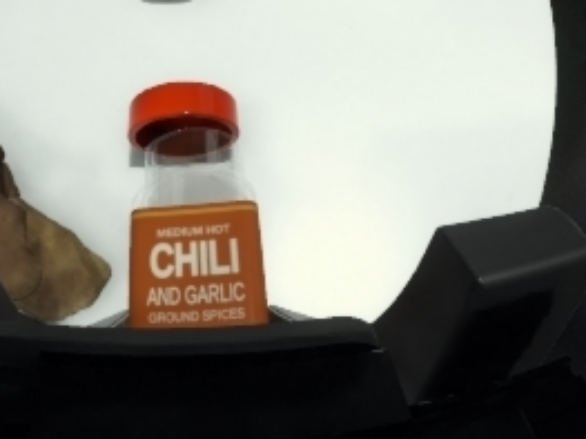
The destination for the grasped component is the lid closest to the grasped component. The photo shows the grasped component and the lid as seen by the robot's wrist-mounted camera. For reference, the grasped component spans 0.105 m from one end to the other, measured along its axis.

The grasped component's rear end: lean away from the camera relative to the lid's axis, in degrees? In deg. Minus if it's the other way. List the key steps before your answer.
If it were straight, the grasped component would be seen about 69° from end-on
It's seen about 60° from end-on
Its rear end leans 69 - 60 = 9° toward the camera, so its leading end points away from the camera
Answer: -9

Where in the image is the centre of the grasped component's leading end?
(194,153)

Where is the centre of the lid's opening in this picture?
(183,137)

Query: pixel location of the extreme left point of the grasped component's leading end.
(144,155)

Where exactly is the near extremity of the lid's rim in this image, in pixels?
(182,116)

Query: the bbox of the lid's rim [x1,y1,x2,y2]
[134, 116, 232, 155]

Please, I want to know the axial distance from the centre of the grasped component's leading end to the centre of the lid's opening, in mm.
6.9 mm

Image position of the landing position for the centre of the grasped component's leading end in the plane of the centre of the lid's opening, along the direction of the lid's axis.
(193,137)

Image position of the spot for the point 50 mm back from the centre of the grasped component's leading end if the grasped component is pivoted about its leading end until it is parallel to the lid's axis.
(198,283)
